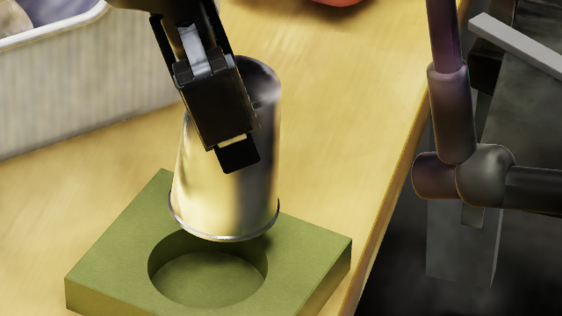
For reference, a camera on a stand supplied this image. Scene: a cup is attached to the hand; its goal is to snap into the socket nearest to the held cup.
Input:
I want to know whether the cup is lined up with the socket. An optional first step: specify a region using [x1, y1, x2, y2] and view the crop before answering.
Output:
[100, 56, 360, 316]
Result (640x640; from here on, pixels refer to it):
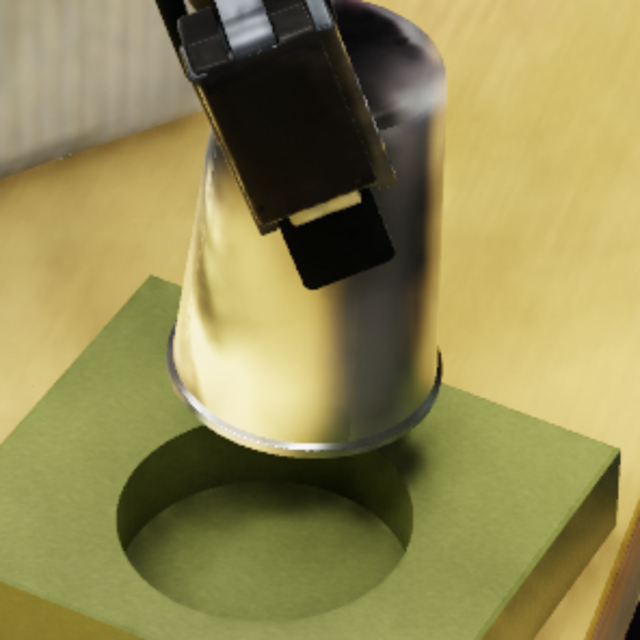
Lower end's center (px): (304, 364)
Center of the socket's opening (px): (265, 516)
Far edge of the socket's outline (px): (265, 415)
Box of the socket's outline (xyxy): [116, 415, 413, 622]
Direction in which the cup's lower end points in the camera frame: [-0.10, 0.76, 0.64]
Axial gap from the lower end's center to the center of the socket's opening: 3.13 cm
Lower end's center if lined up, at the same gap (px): (264, 419)
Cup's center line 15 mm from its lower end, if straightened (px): (304, 316)
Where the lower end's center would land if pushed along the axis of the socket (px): (304, 461)
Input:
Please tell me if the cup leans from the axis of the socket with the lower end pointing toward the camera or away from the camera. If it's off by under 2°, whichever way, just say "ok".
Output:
ok
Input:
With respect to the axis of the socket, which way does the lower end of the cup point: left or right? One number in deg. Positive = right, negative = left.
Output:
-4
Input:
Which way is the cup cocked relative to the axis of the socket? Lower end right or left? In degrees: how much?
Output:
4° left
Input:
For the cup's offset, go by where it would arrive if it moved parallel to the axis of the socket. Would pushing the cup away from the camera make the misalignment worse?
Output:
Yes
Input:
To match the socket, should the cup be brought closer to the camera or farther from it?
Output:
Closer
